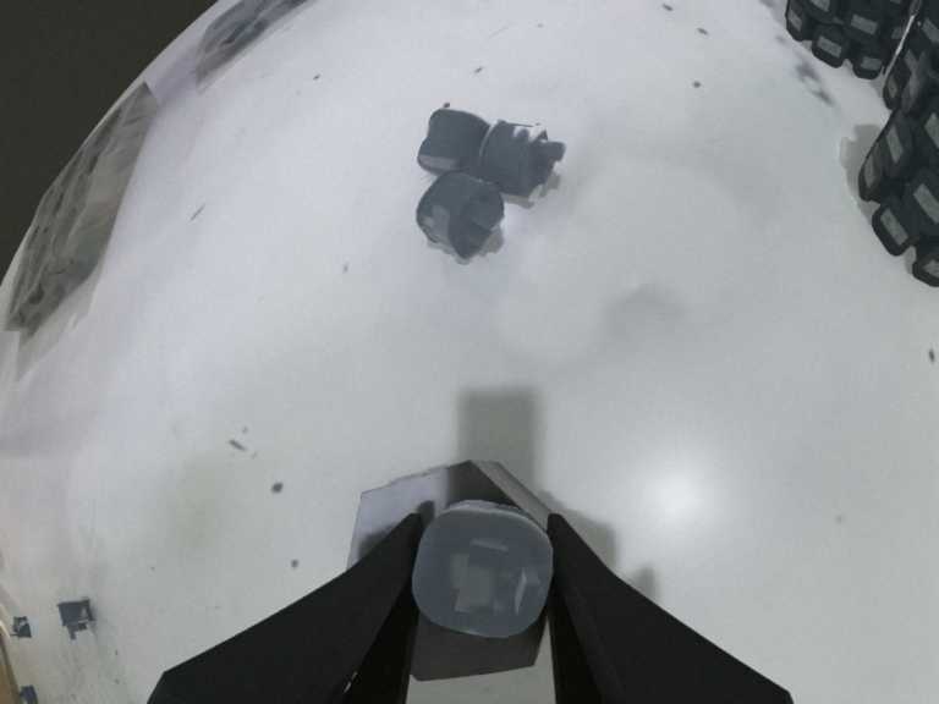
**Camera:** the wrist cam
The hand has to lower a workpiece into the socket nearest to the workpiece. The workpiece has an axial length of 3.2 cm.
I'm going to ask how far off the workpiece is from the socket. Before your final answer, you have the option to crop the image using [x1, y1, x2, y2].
[360, 350, 680, 670]
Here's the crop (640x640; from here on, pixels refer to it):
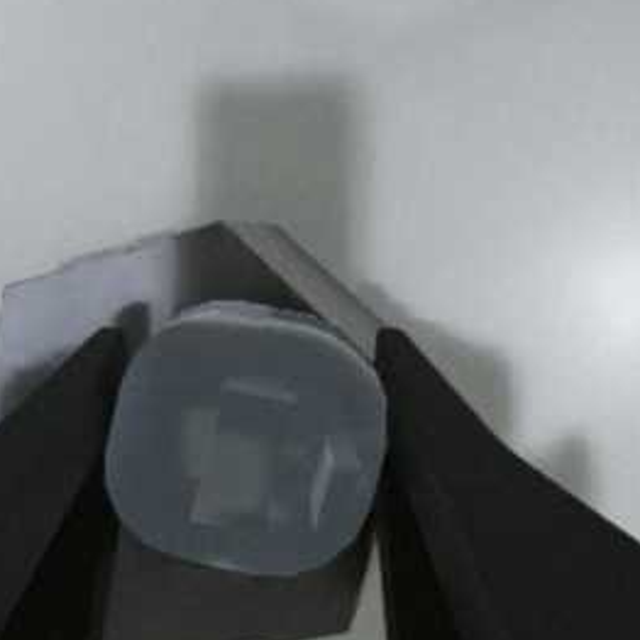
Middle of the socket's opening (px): x=164, y=462
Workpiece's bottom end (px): x=252, y=415
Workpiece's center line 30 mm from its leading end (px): x=240, y=476
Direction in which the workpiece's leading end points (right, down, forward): [0.07, 0.25, 0.96]
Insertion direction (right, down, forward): [0.30, 0.26, 0.92]
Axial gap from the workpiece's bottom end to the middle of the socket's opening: 8.3 mm
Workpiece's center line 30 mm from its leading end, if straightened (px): x=173, y=467
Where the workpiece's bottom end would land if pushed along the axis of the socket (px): x=267, y=404
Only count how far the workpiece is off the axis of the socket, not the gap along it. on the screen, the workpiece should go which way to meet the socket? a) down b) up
a
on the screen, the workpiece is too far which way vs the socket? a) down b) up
b
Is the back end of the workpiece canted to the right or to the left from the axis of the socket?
Right
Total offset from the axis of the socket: 19.1 mm
